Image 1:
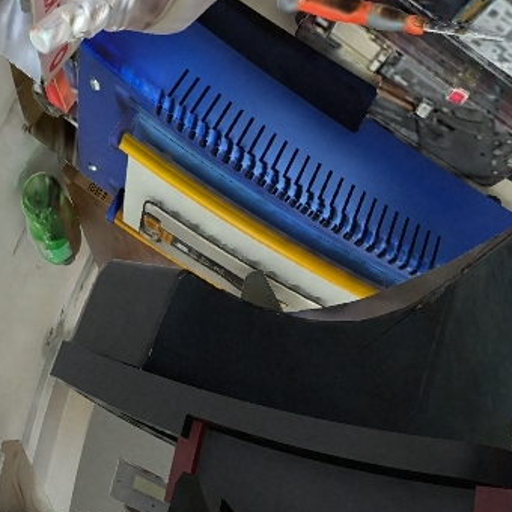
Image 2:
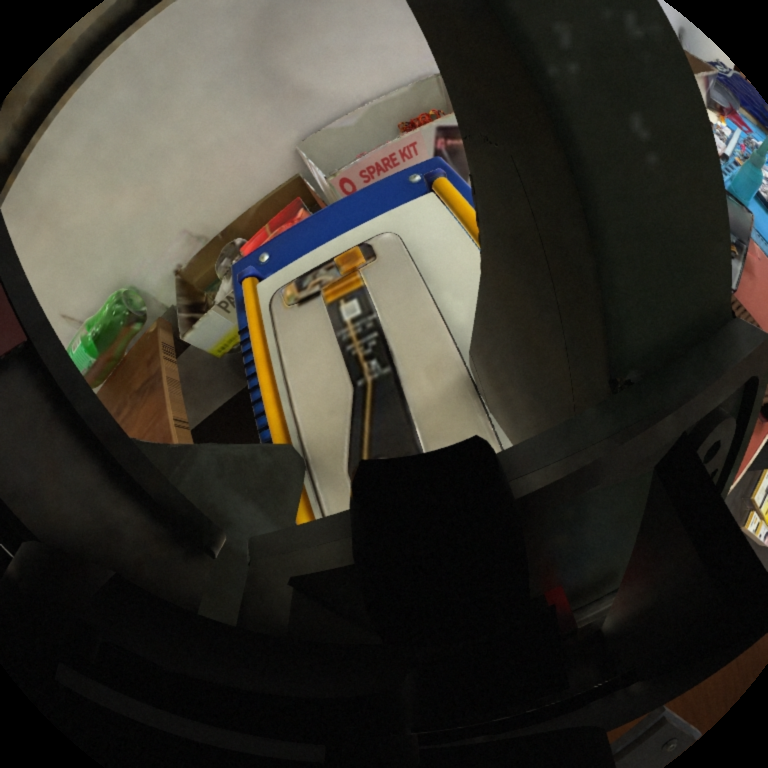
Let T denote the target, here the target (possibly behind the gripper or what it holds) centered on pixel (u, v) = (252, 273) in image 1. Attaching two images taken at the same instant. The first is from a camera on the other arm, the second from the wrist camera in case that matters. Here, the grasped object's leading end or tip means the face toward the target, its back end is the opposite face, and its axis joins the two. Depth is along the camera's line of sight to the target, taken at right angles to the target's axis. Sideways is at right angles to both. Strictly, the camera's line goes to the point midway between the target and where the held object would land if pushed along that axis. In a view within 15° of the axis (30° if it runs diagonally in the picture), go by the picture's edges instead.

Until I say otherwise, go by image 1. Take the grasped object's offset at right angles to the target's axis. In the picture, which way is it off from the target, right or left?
left

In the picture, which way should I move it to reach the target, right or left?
right

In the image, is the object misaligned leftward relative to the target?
Yes

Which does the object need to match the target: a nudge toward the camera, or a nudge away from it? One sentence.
It needs a nudge toward the camera.
